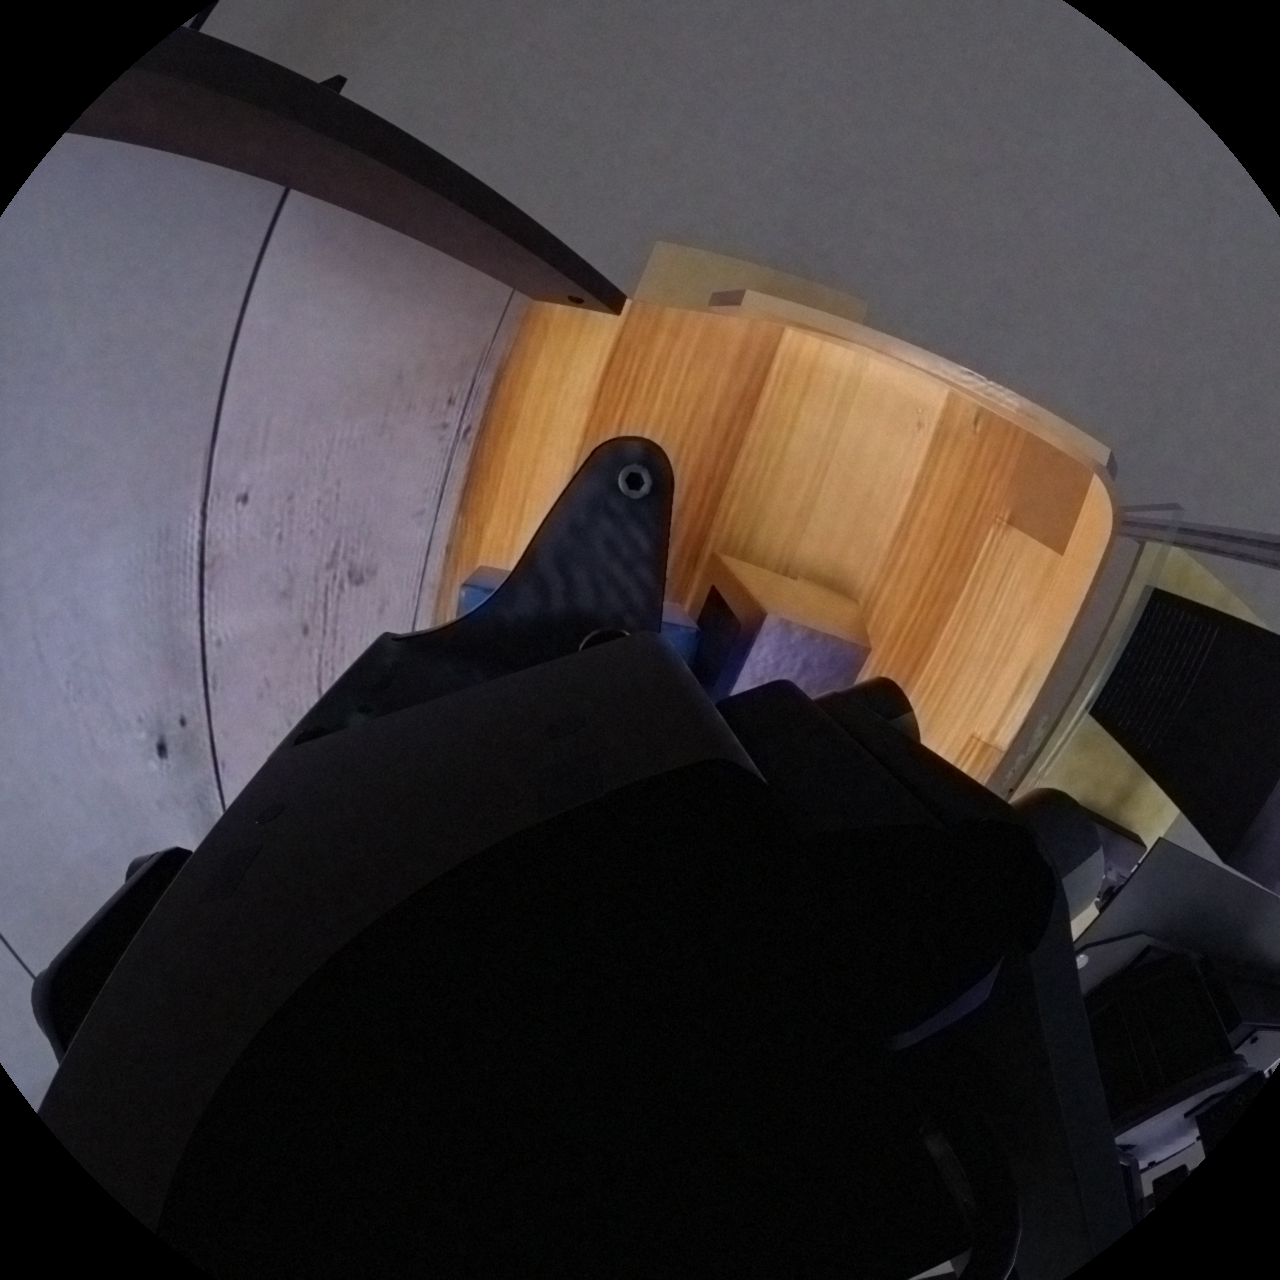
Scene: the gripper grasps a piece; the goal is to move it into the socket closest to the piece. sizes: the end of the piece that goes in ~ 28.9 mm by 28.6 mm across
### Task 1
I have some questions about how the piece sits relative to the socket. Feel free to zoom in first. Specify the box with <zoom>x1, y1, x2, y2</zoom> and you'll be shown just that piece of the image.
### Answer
<zoom>500, 510, 810, 820</zoom>
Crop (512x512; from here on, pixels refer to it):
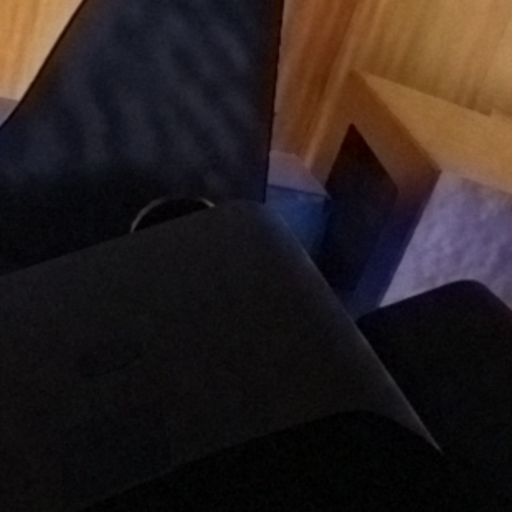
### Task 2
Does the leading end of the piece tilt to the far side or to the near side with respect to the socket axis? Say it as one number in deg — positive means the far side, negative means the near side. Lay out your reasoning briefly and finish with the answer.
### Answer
If it were straight, the piece would be seen about 73° from end-on
It's seen about 74° from end-on
Its rear end leans 74 - 73 = 1° to the far side, so its leading end points to the near side
Answer: -1
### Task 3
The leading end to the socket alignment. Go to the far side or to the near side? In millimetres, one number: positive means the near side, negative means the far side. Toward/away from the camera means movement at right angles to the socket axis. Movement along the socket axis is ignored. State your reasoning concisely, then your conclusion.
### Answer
Leading end at (295, 253), socket at (336, 237)
Gap along the axis ≈ 2.7 mm
Pushed straight in, it lands at (309, 257)
Its miss has a component of 20.9 px to the far side
Scale that way ≈ 1.96 px/mm
Offset = 20.9 / 1.96 = 10.7 mm
Answer: 10.7
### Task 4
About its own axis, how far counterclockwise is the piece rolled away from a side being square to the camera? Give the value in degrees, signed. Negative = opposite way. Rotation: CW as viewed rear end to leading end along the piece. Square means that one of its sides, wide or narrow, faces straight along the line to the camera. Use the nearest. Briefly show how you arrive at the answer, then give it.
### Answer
Across its leading end, its midline runs from (274, 328) to (316, 174)
Square to the camera, that would run from (279, 335) to (310, 171)
So it's rolled about 17° clockwise
Answer: -17
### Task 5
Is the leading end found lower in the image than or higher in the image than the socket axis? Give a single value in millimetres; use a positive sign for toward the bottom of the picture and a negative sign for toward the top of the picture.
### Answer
4.4
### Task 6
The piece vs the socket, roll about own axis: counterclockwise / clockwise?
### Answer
Counterclockwise
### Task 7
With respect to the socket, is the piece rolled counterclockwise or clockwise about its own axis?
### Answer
Counterclockwise
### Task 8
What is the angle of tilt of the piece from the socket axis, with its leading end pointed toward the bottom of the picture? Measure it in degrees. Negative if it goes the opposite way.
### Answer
-5
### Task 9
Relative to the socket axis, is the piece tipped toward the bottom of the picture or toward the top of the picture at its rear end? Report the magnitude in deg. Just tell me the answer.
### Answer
Down, 5°
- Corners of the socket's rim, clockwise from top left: (351, 120), (400, 190), (318, 368), (288, 273)
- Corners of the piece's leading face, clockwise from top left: (299, 154), (338, 199), (290, 365), (260, 296)
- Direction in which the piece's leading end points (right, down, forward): [0.96, 0.19, 0.20]
